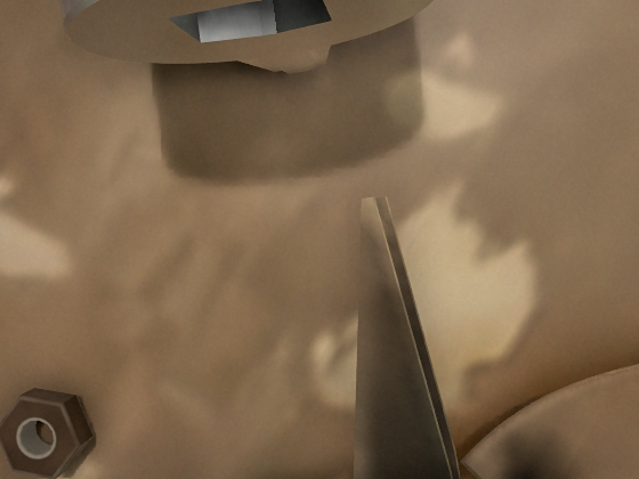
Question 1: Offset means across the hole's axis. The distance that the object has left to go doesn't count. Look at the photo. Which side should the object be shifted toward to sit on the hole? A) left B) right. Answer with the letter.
A
